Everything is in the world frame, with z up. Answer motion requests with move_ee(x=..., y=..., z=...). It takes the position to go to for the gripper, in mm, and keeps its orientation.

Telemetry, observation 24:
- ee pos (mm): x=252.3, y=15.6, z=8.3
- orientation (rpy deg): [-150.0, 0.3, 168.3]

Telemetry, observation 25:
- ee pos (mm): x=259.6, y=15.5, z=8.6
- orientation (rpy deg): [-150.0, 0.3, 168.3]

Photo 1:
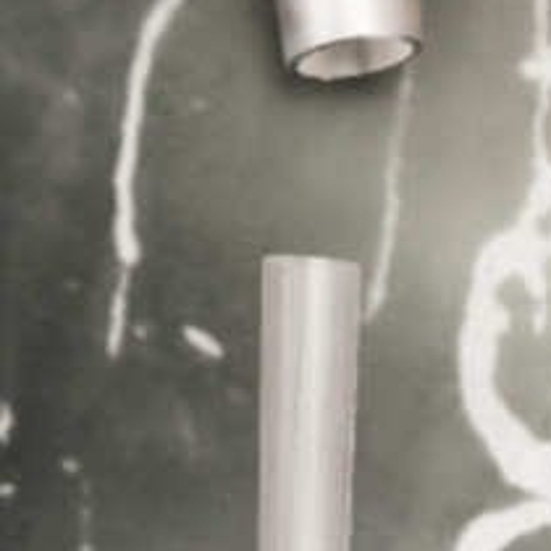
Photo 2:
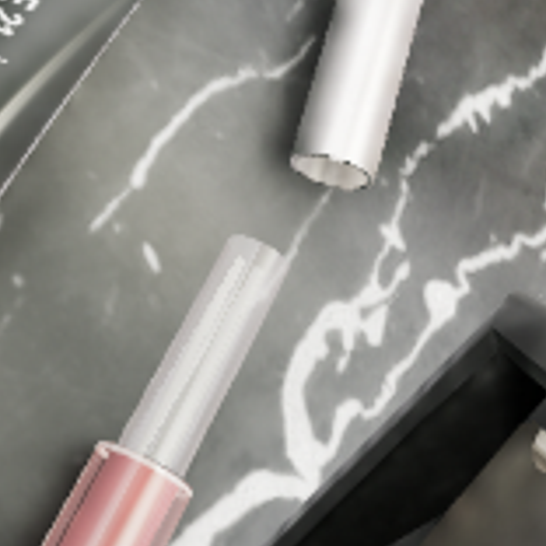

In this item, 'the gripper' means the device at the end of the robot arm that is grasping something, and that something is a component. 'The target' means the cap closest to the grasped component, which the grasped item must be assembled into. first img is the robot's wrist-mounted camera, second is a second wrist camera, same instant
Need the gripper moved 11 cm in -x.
move_ee(x=149.6, y=15.5, z=8.6)
